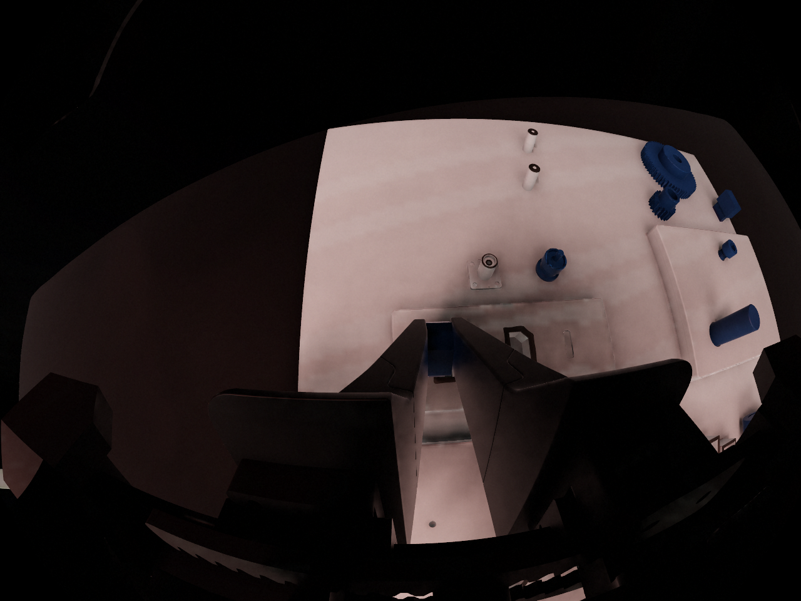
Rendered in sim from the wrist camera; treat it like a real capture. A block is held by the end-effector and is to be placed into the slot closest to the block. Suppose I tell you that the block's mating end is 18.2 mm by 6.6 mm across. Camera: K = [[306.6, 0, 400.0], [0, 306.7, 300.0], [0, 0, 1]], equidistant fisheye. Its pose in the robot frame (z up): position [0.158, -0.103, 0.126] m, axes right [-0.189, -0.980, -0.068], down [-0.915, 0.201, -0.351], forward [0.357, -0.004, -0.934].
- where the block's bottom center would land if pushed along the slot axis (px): (434, 361)
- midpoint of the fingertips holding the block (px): (434, 332)
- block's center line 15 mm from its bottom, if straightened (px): (437, 348)
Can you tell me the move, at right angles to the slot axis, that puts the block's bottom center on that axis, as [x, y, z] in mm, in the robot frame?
[1.2, -5.8, 0.0]
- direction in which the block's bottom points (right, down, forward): [0.05, 0.42, 0.91]
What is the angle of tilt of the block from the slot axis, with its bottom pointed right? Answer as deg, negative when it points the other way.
-0.8
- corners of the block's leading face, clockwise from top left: (426, 334), (442, 334), (444, 376), (428, 377)
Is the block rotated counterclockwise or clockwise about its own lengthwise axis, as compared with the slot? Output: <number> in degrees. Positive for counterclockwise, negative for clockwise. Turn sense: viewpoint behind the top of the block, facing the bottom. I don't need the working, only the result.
-1.3
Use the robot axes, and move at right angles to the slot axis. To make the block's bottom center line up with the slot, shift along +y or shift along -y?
-y
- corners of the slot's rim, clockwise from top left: (436, 337), (451, 336), (454, 376), (438, 377)
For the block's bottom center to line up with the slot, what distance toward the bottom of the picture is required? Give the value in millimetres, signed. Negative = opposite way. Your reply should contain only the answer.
-2
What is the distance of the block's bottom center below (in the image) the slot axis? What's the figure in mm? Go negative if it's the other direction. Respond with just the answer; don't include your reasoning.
2
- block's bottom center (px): (435, 355)
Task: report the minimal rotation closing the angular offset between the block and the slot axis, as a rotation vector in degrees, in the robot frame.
[-2, -4, 0]
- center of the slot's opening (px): (445, 356)
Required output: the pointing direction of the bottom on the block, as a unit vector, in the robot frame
[-0.07, 0.03, -1.00]
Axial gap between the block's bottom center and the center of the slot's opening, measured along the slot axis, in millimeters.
Unclear from nearly end-on: roughly 4 to 19 mm. A look from the side would settle it.
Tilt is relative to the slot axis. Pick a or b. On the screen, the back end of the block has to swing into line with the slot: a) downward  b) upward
a
